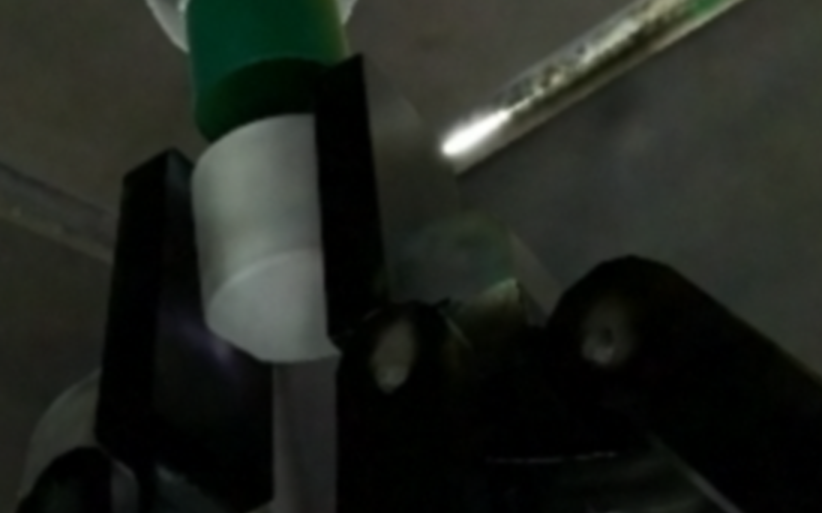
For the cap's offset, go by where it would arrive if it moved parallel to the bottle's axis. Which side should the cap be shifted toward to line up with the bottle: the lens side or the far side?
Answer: the lens side
